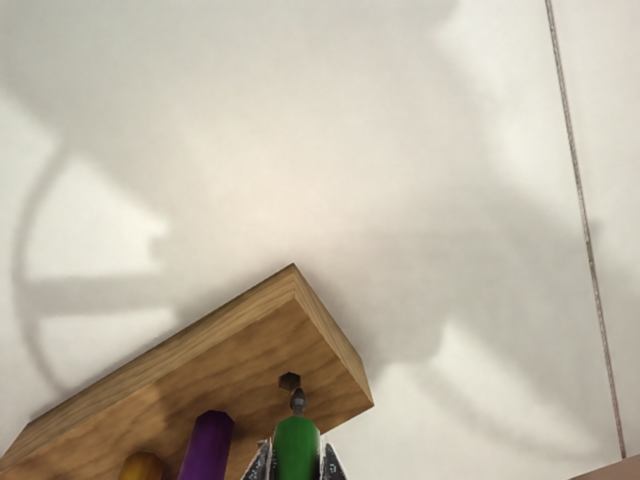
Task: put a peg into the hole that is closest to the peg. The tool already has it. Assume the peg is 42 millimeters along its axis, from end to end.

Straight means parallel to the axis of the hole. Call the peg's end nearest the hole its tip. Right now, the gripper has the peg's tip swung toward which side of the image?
Right
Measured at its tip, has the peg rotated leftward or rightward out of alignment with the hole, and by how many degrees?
Rightward, 4°
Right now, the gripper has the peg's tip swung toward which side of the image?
Right
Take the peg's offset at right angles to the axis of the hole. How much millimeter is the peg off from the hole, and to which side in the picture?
2.7 mm to the right
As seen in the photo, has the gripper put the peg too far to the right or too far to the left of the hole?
It has put it too far to the right.
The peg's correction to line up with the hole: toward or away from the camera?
Toward
